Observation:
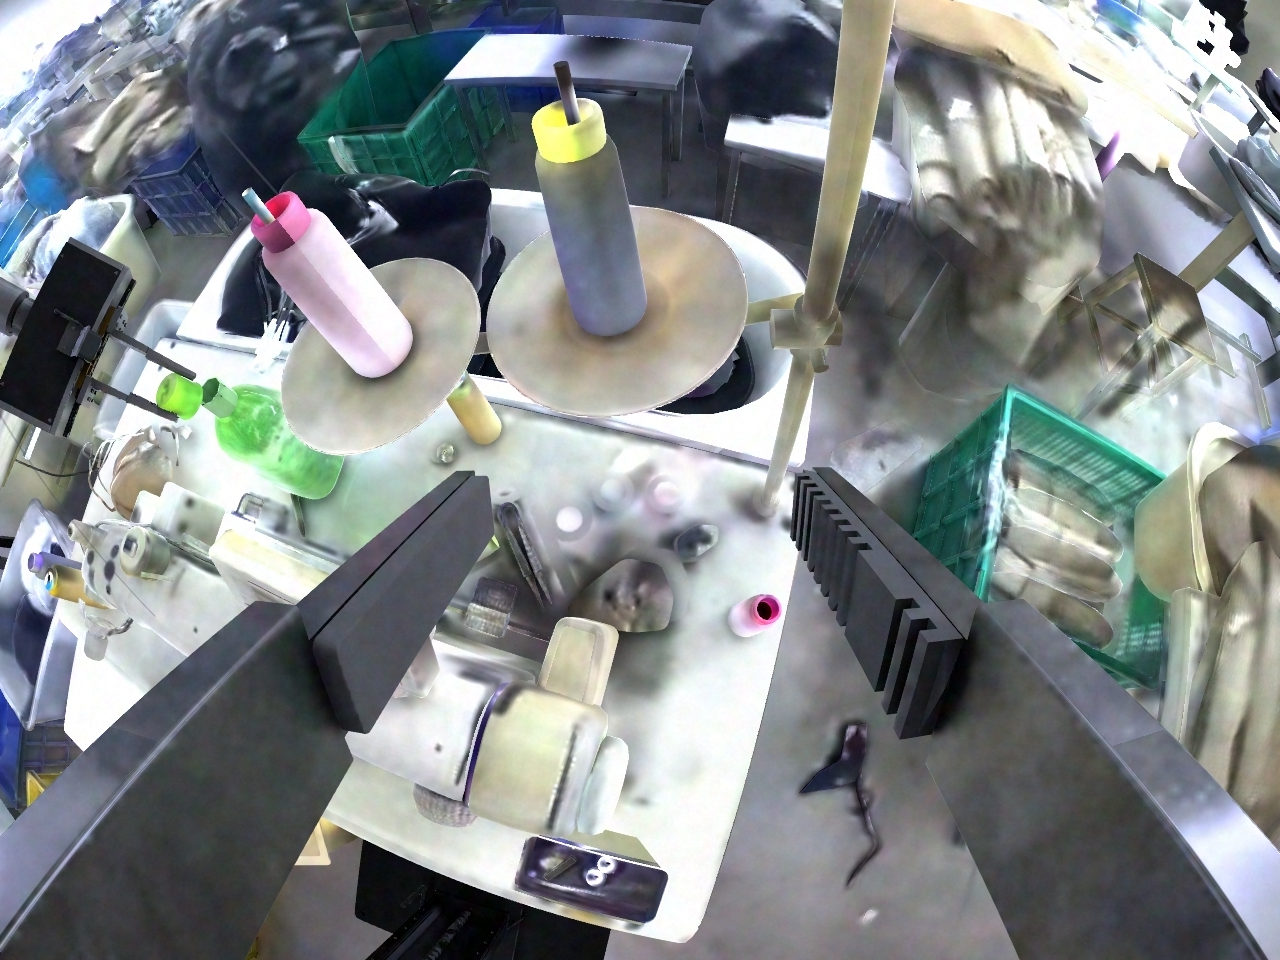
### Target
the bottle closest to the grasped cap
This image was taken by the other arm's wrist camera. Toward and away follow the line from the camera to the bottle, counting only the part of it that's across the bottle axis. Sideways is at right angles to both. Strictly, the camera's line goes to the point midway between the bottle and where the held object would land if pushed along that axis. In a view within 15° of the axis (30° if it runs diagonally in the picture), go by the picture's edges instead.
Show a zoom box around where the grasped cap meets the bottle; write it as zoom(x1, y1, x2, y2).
zoom(140, 350, 240, 450)
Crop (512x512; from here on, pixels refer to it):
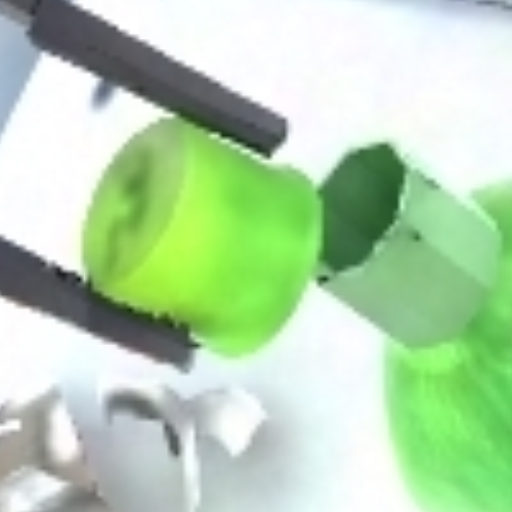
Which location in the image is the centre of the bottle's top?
(353, 208)
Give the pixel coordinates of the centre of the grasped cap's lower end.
(260, 264)
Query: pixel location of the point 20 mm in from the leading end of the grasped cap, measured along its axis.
(189, 223)
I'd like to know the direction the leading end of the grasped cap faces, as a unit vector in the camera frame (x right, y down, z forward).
[0.06, 0.26, 0.96]
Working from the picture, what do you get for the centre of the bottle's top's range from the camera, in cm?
57.1 cm
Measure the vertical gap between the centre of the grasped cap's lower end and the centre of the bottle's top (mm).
3.9
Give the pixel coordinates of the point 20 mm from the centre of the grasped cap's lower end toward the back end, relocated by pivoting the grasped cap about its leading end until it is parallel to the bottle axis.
(193, 216)
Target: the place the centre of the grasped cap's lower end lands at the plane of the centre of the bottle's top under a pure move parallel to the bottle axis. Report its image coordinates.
(273, 273)
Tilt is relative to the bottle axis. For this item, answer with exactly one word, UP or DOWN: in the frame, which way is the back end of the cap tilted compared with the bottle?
DOWN
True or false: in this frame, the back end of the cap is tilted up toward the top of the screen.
False
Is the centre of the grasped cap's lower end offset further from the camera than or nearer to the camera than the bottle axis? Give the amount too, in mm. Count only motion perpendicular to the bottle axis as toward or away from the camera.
11.5 mm further
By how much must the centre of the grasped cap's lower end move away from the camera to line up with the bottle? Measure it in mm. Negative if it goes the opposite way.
-11.5
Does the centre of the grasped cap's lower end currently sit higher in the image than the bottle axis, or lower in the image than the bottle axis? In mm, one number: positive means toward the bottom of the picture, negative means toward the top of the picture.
+18.4
